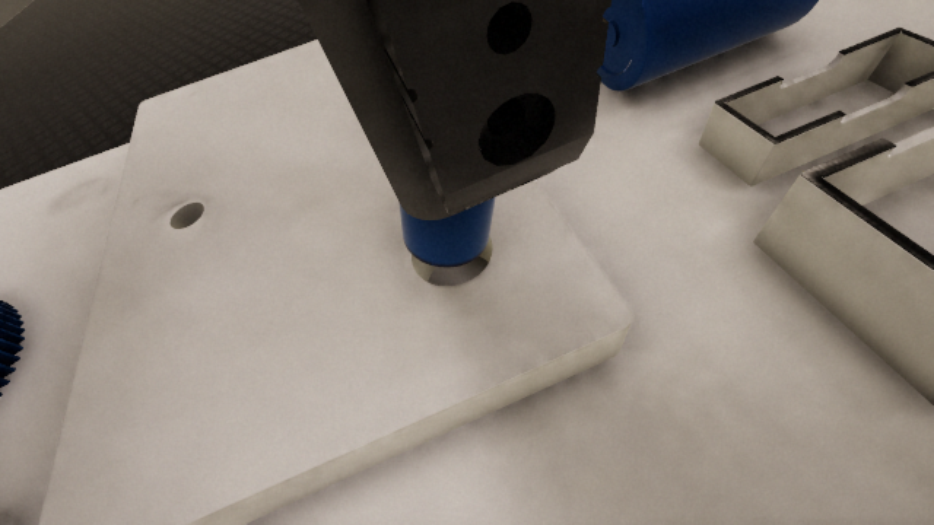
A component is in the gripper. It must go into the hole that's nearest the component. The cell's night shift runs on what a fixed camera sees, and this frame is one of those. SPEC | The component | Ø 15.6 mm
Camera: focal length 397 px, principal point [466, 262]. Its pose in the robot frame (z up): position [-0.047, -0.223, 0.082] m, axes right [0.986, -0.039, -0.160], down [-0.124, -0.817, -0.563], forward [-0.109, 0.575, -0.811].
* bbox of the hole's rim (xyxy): [412, 219, 492, 285]
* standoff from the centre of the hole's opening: 11.1 mm
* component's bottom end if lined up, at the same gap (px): [440, 216]
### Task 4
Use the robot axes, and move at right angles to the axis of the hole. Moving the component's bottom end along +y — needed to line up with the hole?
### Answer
yes
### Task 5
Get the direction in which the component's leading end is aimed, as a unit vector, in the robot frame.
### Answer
[-0.22, -0.02, -0.97]
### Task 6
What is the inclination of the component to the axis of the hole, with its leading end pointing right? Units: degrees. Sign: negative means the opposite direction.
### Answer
-13
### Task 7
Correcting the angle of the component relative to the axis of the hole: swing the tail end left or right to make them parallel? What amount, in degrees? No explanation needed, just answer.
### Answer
13° left
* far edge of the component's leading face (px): [436, 204]
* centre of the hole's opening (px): [451, 250]
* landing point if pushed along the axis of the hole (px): [457, 267]
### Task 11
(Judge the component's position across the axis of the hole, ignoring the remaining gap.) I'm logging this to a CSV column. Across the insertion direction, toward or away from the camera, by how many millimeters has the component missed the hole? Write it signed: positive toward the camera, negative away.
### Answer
4.7
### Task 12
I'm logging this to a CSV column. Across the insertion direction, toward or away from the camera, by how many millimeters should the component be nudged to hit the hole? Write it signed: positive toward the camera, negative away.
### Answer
-4.7
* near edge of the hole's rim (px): [462, 283]
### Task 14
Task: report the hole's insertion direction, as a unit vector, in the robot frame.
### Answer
[0.00, 0.00, -1.00]
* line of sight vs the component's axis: 40°
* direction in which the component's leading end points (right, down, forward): [-0.06, 0.59, 0.80]
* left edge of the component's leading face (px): [403, 241]
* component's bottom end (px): [446, 234]
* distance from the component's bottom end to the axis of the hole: 4.7 mm
